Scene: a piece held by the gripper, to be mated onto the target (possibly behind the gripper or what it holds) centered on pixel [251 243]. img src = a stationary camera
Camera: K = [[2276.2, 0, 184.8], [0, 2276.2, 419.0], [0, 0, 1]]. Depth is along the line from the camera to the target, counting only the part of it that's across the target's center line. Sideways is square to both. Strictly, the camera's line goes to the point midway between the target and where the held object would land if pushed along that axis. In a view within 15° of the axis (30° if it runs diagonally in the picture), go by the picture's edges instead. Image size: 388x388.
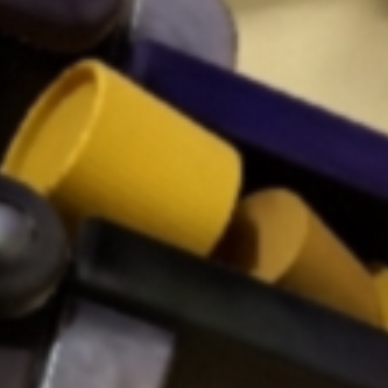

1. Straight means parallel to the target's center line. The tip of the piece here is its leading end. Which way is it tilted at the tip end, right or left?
right
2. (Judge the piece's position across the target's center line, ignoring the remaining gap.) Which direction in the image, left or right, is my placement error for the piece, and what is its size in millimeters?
Left, 3 mm
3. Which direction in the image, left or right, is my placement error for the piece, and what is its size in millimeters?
Left, 3 mm
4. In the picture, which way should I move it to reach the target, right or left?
right
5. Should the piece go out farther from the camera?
No
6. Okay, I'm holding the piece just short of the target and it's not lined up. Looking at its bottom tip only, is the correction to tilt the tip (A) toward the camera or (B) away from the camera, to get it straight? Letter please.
B
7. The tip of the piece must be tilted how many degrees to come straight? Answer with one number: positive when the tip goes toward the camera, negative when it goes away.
-14°
